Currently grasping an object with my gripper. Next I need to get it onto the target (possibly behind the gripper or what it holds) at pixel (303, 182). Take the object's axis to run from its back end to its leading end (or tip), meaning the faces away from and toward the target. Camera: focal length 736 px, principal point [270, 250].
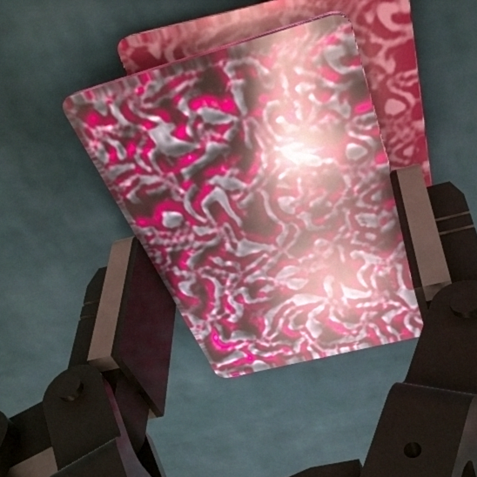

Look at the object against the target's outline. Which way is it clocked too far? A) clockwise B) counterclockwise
B

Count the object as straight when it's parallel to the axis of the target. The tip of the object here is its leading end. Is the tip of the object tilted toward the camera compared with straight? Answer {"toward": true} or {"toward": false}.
{"toward": false}

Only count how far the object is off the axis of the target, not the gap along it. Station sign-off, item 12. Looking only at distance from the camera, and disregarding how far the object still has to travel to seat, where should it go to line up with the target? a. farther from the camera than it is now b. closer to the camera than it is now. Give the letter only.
b

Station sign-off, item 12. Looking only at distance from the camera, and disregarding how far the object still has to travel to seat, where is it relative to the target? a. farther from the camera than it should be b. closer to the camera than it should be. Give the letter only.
a

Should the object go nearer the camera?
Yes

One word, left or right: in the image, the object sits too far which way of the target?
left

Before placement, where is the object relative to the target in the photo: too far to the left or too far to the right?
It's too far to the left.

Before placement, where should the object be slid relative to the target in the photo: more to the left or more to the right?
It should be slid more to the right.
